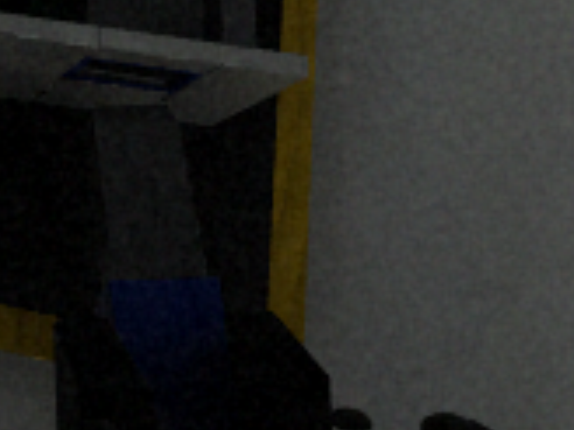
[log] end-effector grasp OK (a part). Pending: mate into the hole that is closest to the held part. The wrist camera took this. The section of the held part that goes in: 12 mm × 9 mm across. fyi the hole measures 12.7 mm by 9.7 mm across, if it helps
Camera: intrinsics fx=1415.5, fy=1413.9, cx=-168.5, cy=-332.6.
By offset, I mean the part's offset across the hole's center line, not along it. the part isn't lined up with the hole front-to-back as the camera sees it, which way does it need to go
back, away from the camera

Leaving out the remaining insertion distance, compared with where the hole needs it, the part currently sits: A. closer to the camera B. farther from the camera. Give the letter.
A

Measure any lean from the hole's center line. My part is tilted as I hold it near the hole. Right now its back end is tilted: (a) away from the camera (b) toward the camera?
b

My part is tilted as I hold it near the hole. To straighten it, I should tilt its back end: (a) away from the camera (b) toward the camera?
a

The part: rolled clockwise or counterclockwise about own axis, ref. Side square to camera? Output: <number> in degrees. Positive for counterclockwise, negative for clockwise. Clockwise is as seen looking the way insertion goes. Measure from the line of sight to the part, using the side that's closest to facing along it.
-13

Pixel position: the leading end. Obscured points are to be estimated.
(126, 113)

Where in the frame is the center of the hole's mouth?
(131, 76)

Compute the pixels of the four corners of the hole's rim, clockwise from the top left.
(75, 77), (95, 61), (189, 74), (165, 89)

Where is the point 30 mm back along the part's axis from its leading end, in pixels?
(163, 347)

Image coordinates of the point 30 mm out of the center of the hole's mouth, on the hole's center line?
(129, 303)

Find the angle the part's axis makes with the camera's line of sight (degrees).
72 degrees

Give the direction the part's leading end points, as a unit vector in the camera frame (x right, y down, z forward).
[-0.03, -0.80, 0.59]

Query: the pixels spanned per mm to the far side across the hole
1.7

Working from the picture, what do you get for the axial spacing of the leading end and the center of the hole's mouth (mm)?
6 mm

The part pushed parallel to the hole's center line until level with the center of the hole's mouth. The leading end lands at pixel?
(127, 70)

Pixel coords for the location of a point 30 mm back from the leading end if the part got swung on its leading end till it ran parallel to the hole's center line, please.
(124, 350)
